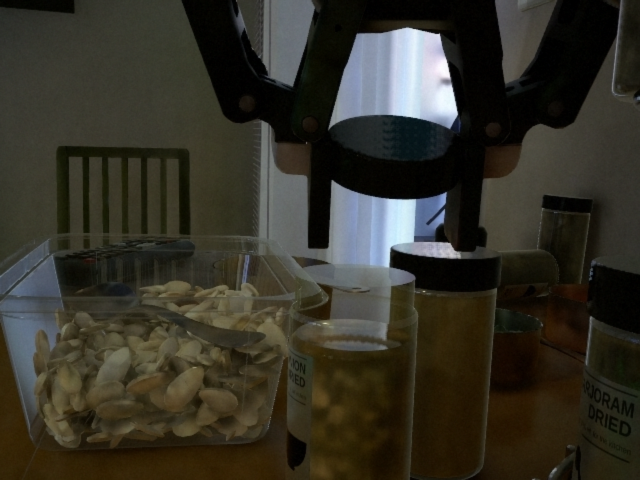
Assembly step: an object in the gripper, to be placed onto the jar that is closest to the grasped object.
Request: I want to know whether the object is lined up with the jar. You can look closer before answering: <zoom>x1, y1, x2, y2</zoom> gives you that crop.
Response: <zoom>200, 50, 520, 370</zoom>
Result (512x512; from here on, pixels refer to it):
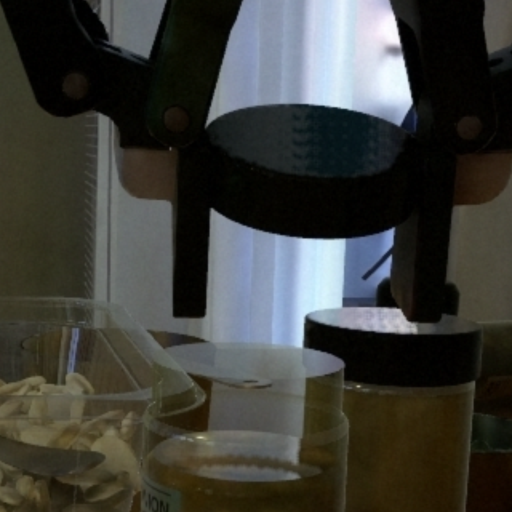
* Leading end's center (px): (306, 194)

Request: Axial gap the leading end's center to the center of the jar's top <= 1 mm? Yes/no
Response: No
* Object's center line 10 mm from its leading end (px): (311, 149)
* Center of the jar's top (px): (247, 358)

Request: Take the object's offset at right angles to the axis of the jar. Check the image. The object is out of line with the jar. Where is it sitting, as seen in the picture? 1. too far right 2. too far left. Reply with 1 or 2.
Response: 1

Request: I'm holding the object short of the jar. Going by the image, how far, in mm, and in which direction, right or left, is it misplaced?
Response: 10.4 mm, right
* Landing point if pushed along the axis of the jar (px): (298, 352)

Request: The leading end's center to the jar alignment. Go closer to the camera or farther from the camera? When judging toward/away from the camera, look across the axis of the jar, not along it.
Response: Closer

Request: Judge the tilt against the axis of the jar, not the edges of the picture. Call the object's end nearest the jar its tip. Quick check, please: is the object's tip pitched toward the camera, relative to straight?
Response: No

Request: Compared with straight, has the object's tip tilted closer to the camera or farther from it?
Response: Farther from the camera.
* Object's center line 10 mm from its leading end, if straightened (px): (309, 146)

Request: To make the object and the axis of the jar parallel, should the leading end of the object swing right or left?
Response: Right

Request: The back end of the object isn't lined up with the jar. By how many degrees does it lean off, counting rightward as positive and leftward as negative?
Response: +2°
